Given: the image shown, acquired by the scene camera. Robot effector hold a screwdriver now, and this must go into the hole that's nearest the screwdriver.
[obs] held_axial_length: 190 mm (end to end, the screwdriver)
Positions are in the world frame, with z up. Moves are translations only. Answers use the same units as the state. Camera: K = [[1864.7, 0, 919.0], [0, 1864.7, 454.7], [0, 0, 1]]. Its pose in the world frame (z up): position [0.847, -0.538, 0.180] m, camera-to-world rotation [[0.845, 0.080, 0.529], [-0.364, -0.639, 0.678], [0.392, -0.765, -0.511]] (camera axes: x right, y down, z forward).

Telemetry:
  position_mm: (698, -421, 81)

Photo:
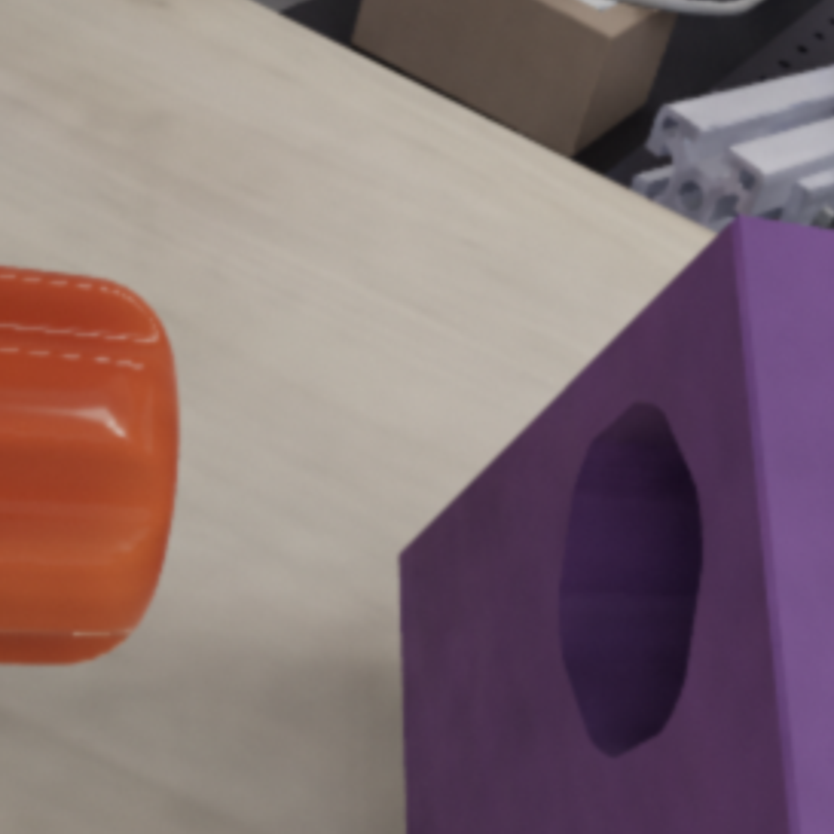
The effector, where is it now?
(698, -421, 81)

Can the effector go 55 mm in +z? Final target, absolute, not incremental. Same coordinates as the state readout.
(698, -421, 136)

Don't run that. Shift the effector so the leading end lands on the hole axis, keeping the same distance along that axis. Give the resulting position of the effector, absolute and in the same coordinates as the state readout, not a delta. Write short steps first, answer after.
Now at (698, -421, 81)
Move by (0, 0, -9)
x: 698 + 0 = 698
y: -421 + 0 = -421
z: 81 - 9 = 72
Answer: (698, -421, 72)
